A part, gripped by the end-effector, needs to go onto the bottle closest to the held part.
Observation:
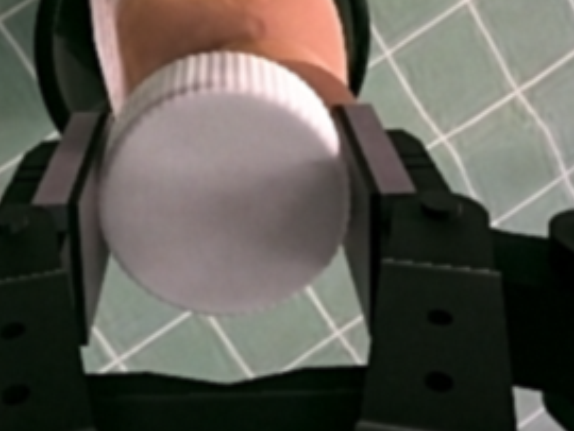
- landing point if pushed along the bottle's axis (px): (216, 148)

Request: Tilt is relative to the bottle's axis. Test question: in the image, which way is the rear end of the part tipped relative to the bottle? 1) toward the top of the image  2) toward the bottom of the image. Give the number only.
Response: 2
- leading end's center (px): (223, 161)

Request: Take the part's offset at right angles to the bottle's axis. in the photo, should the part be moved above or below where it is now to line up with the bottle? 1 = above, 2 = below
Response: 2

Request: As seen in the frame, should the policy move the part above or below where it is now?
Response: Below
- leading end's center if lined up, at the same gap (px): (287, 163)
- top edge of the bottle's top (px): (279, 58)

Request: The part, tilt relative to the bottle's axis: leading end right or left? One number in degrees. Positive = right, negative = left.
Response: 12

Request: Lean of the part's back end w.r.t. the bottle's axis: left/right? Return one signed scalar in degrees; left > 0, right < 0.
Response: 12
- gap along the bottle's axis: 6.0 mm
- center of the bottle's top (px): (278, 149)
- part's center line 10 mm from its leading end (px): (223, 189)
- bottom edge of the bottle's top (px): (277, 237)
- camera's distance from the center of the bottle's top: 16.3 cm
